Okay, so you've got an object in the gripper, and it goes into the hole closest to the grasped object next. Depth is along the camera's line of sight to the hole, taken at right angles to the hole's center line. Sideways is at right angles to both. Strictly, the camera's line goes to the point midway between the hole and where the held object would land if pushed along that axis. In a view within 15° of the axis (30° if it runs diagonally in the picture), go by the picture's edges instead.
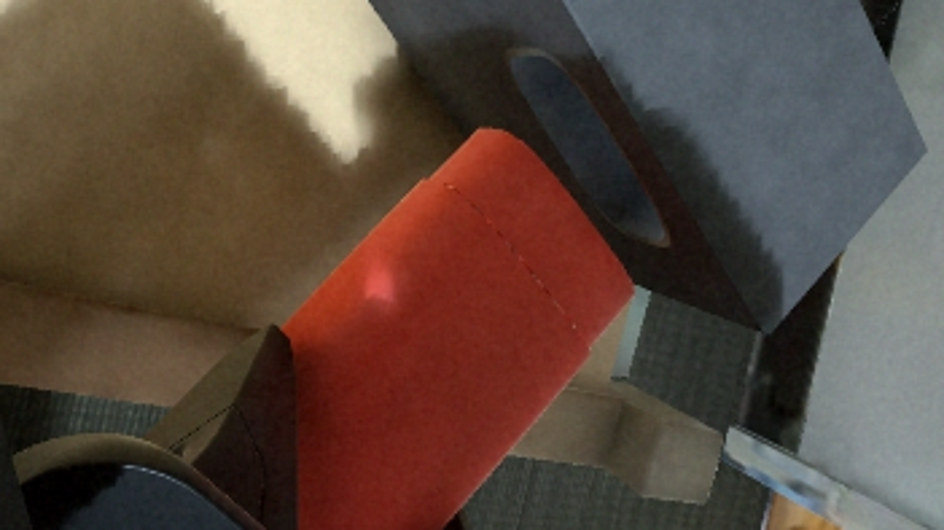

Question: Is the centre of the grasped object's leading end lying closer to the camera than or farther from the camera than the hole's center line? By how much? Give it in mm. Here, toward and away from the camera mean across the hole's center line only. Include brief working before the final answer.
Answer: Leading end at (558, 212), hole at (587, 150)
Gap along the axis ≈ 12.8 mm
Pushed straight in, it lands at (606, 164)
Its miss has a component of 3.6 px closer to the camera
Scale that way ≈ 2.3 px/mm
Offset = 3.6 / 2.3 = 1.6 mm
Answer: 1.6 mm closer

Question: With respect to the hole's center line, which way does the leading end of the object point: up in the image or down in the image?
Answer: up

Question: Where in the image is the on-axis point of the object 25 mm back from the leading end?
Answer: (462, 318)

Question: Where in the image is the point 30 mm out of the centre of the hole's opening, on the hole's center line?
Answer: (470, 263)

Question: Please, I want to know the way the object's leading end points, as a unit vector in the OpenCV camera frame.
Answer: [0.69, -0.68, 0.26]

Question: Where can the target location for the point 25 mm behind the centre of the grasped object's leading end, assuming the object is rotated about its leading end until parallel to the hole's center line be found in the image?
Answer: (457, 312)
